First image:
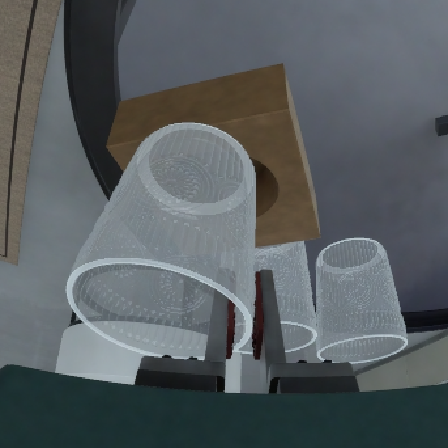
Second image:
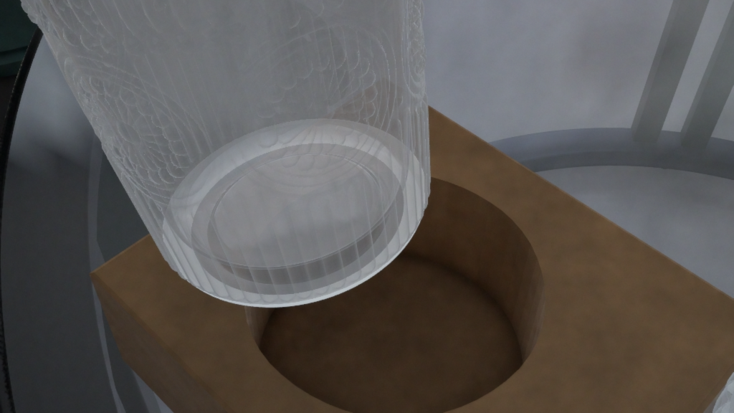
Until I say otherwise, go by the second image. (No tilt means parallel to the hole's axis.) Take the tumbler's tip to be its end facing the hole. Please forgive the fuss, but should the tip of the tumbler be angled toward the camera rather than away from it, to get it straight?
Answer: No
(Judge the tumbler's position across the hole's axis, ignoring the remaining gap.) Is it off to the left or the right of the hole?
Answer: left
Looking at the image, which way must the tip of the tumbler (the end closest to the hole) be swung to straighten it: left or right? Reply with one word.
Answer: left
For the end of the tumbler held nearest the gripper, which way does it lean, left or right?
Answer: left
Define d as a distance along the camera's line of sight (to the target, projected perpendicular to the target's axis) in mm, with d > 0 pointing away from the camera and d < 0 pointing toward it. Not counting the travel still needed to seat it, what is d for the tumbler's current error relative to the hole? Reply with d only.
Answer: 18.2
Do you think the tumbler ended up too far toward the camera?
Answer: No
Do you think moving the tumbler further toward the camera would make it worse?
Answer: No
